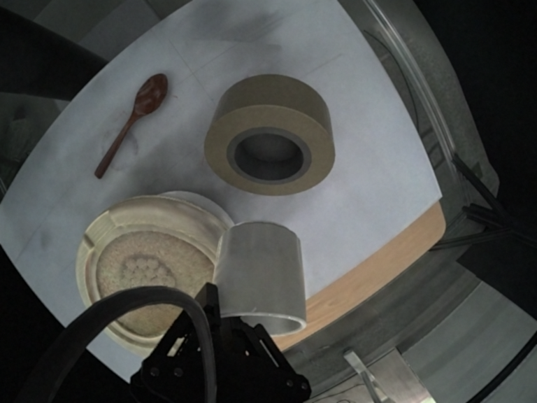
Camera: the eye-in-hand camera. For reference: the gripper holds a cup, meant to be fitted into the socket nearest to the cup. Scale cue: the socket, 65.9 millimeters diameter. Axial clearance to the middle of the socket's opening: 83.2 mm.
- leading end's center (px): [260, 241]
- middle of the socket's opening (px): [268, 159]
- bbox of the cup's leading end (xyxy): [224, 219, 296, 258]
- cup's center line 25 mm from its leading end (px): [259, 270]
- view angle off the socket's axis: 47.9°
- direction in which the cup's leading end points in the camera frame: [0.02, -0.75, 0.66]
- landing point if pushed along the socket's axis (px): [268, 159]
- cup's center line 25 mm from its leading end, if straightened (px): [257, 272]
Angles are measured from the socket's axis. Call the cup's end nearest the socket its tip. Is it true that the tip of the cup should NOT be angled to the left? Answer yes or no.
yes
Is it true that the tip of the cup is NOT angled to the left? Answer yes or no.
no
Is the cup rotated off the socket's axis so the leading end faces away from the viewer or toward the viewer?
away
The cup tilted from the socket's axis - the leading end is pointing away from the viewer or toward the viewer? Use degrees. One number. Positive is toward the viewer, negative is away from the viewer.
-8.9
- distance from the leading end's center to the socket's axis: 1 mm
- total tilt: 9.3°
